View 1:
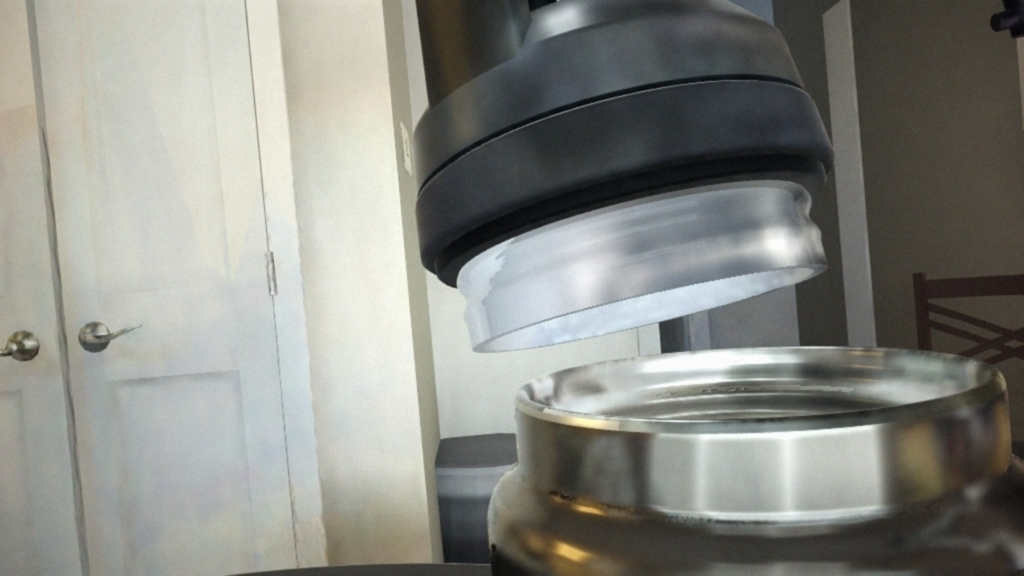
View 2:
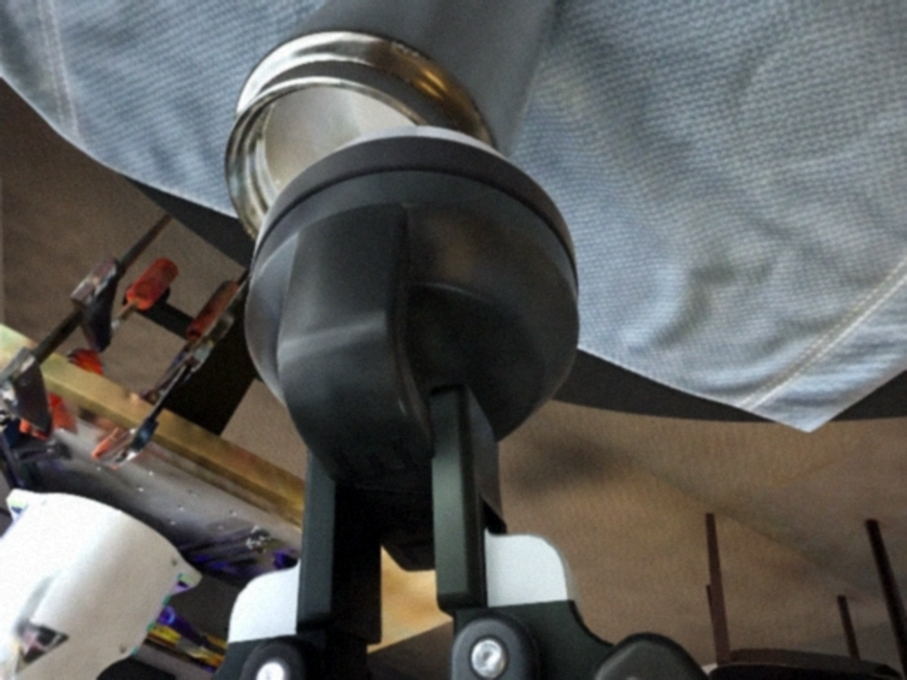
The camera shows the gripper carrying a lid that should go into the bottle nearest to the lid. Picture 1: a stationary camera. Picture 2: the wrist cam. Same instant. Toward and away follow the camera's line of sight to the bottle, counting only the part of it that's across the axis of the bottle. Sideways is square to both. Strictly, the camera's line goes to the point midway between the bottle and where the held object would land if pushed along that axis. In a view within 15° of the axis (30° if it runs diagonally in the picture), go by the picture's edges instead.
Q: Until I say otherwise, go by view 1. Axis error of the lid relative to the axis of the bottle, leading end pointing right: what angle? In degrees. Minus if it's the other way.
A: 10
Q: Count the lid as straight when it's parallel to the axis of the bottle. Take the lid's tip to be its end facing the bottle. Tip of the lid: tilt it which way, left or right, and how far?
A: 10° to the left
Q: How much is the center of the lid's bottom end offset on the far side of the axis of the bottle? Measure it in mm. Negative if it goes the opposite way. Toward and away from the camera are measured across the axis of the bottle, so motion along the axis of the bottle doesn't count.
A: 19.2
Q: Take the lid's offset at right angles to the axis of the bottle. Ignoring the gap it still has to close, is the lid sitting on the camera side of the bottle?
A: No
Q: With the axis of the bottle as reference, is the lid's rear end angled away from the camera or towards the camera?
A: Away
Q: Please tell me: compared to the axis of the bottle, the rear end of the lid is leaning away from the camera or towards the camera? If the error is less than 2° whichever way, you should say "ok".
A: Away
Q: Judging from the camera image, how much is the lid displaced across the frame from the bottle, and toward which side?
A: 15.1 mm toward the left
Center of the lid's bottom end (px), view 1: (644, 314)
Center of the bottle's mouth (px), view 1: (737, 374)
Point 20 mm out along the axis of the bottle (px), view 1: (727, 252)
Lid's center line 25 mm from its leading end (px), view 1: (613, 190)
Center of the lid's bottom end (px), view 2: (419, 243)
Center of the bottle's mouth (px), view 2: (345, 208)
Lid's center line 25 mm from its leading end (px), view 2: (416, 301)
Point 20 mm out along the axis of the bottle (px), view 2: (321, 248)
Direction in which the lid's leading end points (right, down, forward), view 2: [-0.01, -0.68, 0.73]
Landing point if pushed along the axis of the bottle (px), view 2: (427, 224)
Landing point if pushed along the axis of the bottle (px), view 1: (648, 364)
